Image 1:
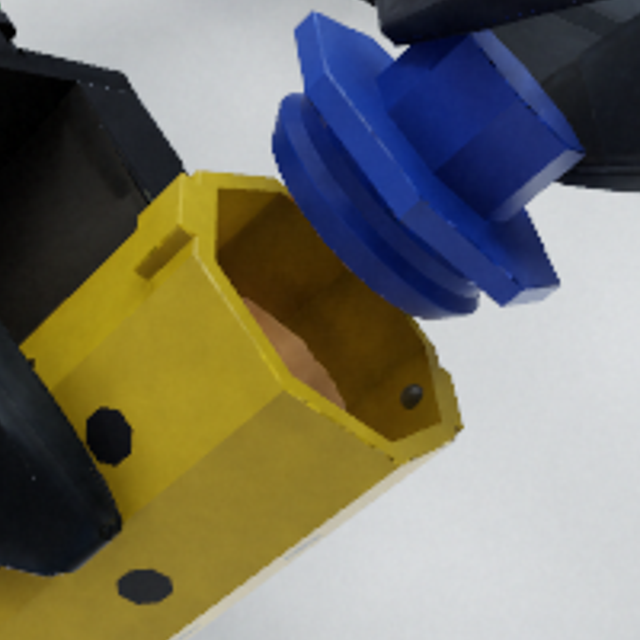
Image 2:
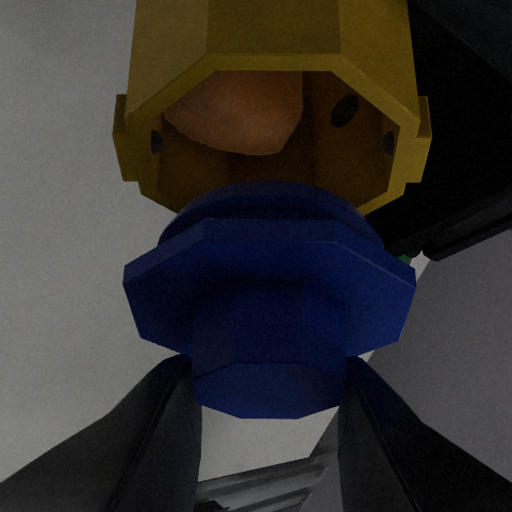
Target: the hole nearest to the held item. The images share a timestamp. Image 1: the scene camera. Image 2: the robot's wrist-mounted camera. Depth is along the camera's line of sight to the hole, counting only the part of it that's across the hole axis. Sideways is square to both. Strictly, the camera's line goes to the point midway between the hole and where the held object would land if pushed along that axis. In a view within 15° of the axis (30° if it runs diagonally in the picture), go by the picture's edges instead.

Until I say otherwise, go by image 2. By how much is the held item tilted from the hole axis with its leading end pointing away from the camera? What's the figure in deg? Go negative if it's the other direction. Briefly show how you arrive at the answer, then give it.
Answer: Leading end at (271, 238)
20 mm back along its center line: (269, 342)
If it were straight, that would be at (271, 340)
The difference has a component of 2.0 px away from the camera
At about 2.8 px/mm, that's 2.0 / 2.8 = 0.7 mm
Its tail end leans asin(0.7 / 20) = 2° that way, so its leading end points towards the camera
Answer: -2
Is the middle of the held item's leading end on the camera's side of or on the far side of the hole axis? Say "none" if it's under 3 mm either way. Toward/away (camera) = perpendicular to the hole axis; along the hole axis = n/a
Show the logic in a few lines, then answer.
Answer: Image 2: leading end at (271, 238), hole at (272, 160)
Image 1: leading end at (361, 222), hole at (332, 308)
Let g be the gap along the axis, d the offset away from image 2's camera, and s the offset to the right in image 2
s ≈ -0.3 mm
In image 2 it looks 13.5 mm out along the axis: 0.77 g + 0.64 d = 13.5
In image 1 it looks -6.4 mm across the axis (down is positive): -0.52 d - 0.86 s = -6.4
Solving: g = 6.9 mm, d = 12.8 mm
Answer: far side
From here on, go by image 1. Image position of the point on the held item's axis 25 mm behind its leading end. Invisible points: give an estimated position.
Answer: (498, 100)
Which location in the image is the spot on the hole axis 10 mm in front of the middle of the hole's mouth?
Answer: (386, 261)
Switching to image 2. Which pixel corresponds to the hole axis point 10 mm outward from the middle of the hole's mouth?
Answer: (272, 209)
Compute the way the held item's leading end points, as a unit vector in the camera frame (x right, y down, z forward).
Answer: [0.00, -0.89, 0.45]
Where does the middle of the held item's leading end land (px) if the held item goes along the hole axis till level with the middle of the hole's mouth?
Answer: (270, 206)
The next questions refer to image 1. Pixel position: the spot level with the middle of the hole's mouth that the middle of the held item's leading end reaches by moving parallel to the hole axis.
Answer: (326, 253)
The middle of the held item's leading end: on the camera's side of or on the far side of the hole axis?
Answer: far side
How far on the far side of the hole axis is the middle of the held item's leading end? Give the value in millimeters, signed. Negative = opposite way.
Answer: 11.3
